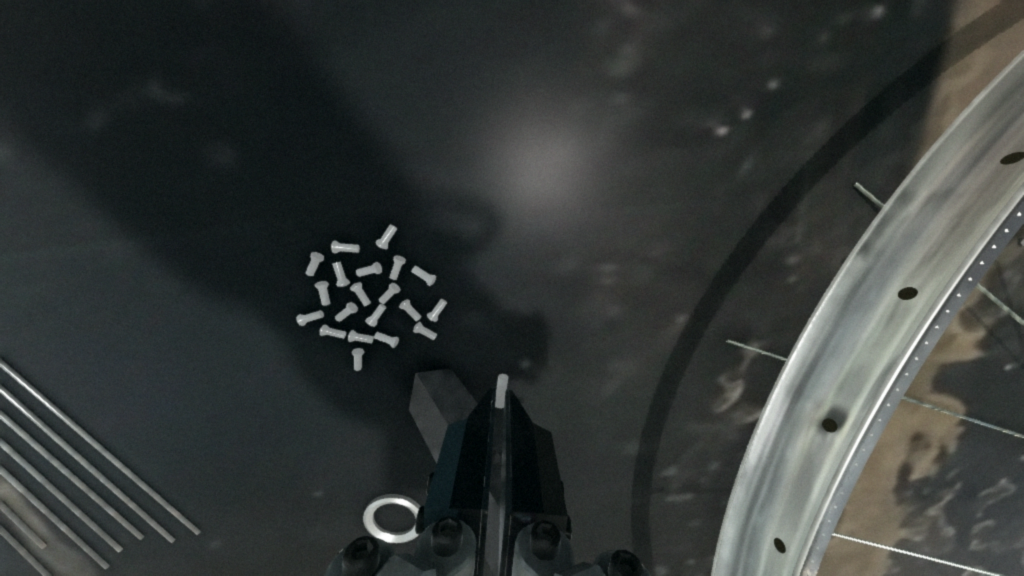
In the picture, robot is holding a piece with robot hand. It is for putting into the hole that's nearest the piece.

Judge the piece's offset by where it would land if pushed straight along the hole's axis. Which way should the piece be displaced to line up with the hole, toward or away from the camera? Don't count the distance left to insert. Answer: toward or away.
away
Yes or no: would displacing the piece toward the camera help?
No
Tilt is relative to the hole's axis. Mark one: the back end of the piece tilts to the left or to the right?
left
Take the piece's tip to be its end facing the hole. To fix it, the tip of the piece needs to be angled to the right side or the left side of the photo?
It needs to be angled to the left side.
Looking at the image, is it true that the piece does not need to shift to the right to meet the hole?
No
